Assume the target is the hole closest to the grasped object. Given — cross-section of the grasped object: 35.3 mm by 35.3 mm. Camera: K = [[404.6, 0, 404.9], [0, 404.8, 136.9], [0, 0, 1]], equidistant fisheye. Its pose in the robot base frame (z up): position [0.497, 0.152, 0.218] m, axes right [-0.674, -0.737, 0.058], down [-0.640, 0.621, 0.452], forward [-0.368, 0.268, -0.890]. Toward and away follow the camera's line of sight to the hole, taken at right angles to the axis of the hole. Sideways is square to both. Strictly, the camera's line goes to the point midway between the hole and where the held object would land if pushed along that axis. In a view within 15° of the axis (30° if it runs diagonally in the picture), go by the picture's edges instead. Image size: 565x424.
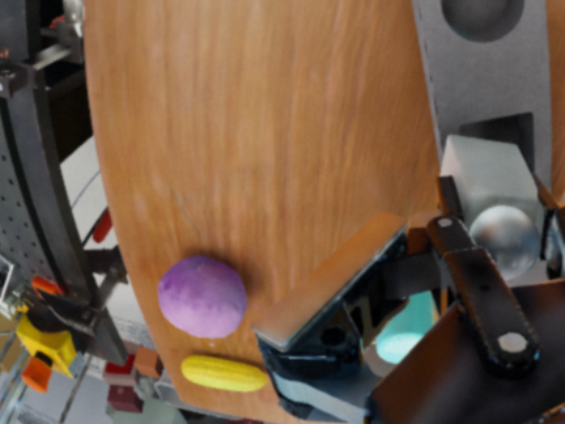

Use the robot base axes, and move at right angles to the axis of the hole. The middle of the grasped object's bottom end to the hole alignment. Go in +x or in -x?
-x

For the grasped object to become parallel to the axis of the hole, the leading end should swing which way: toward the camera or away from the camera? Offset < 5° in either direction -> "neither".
Toward

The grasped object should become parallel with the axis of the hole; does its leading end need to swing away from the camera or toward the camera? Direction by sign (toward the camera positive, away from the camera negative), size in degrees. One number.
10

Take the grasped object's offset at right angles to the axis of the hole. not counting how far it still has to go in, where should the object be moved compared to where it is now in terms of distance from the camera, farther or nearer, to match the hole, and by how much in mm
nearer, 2 mm

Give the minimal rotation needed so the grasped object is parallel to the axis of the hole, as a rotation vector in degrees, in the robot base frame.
[-4, -10, 0]

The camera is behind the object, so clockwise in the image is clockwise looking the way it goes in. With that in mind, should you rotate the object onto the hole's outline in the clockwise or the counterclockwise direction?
Rotate it in the counterclockwise direction.

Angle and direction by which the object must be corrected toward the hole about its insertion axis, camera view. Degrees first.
19° counterclockwise

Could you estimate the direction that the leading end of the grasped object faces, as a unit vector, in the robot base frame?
[-0.17, 0.07, -0.98]

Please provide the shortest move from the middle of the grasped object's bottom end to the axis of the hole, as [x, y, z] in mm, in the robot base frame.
[-1.9, -14.9, 0.0]

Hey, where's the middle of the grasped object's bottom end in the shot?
(475, 172)

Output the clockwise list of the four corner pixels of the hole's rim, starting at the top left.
(458, 125), (532, 111), (534, 174), (466, 188)

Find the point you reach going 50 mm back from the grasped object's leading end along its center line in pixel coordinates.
(495, 221)

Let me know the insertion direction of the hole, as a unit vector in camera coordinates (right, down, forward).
[-0.06, -0.45, 0.89]

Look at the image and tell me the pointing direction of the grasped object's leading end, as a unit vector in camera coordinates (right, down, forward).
[0.01, -0.29, 0.96]

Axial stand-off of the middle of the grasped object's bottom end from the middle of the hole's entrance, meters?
0.005 m

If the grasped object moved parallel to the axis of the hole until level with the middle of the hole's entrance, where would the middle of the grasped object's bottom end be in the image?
(473, 167)
